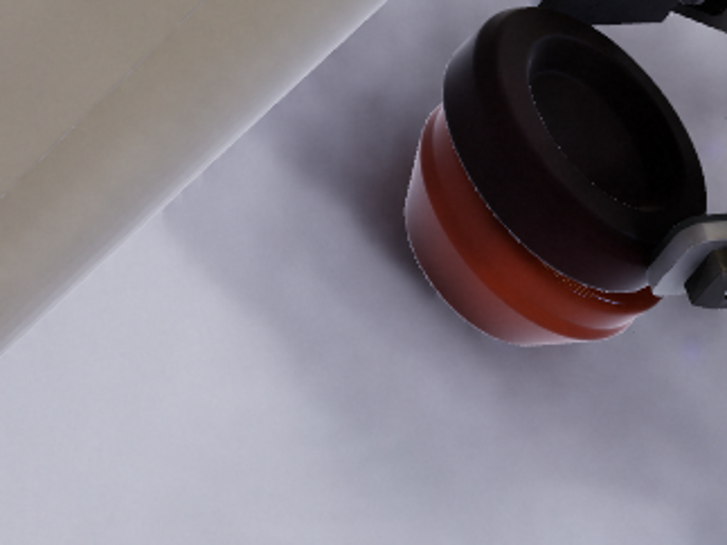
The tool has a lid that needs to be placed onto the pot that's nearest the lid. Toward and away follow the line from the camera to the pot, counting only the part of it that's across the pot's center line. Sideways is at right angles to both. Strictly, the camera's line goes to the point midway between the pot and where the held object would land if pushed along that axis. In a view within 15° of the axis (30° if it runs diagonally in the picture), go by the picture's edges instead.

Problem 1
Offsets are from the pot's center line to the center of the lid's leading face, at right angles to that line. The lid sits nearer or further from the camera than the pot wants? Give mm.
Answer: Nearer, 10.6 mm.
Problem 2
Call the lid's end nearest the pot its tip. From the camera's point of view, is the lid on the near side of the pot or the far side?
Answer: The near side.
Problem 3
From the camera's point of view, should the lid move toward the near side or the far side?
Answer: Toward the far side.
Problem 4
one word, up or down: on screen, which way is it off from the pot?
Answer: up
